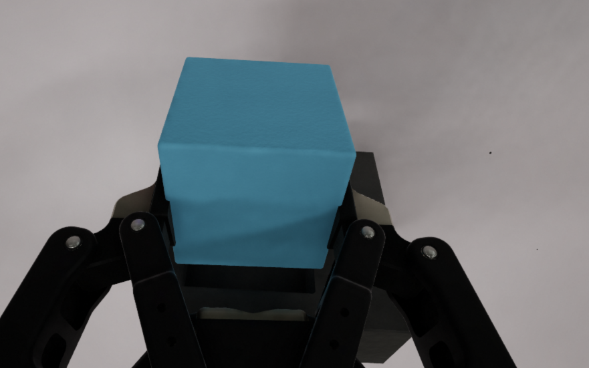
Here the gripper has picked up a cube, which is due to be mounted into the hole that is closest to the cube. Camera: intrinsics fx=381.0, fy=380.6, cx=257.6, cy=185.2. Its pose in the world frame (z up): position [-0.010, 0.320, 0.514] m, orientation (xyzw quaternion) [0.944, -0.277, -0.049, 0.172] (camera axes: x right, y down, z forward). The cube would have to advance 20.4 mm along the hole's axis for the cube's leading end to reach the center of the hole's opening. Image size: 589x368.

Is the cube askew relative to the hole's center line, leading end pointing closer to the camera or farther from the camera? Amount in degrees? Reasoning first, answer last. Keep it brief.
Leading end at (250, 212)
50 mm back along its center line: (256, 121)
If it were straight, that would be at (257, 130)
The difference has a component of 10.6 px farther from the camera
At about 1.8 px/mm, that's 10.6 / 1.8 = 5.9 mm
Its tail end leans asin(5.9 / 50) = 7° that way, so its leading end points closer to the camera
Final answer: Closer, 7°

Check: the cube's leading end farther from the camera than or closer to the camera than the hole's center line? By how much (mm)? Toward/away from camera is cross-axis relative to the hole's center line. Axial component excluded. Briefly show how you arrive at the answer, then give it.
Leading end at (250, 212), hole at (249, 230)
Gap along the axis ≈ 20.4 mm
Pushed straight in, it lands at (249, 236)
Its miss has a component of 6.0 px closer to the camera
Scale that way ≈ 1.67 px/mm
Offset = 6.0 / 1.67 = 3.6 mm
Final answer: Closer, 3.6 mm

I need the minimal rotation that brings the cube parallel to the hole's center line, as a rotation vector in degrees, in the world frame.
[6, -4, 0]

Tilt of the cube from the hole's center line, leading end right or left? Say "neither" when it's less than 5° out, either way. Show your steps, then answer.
Leading end at (250, 212)
50 mm back along its center line: (256, 121)
If it were straight, that would be at (257, 130)
The difference has a component of 1.2 px left
At about 2.73 px/mm, that's 1.2 / 2.73 = 0.4 mm
Its tail end leans asin(0.4 / 50) = 0° that way
Final answer: neither

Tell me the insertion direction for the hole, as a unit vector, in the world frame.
[-0.52, -0.70, -0.49]

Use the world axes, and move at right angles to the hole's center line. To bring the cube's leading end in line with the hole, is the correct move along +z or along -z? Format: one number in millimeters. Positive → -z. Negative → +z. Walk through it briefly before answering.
Move right ≈ 0.0 mm, along [0.80, -0.60, 0.02]
Move farther from the camera ≈ 3.6 mm, along [0.31, 0.38, -0.87]
z: 0.0 × 0.02 + 3.6 × -0.87 = -3.1 mm
Final answer: 3.1
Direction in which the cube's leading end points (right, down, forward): [-0.06, 0.73, 0.68]
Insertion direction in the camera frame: [-0.06, 0.64, 0.76]
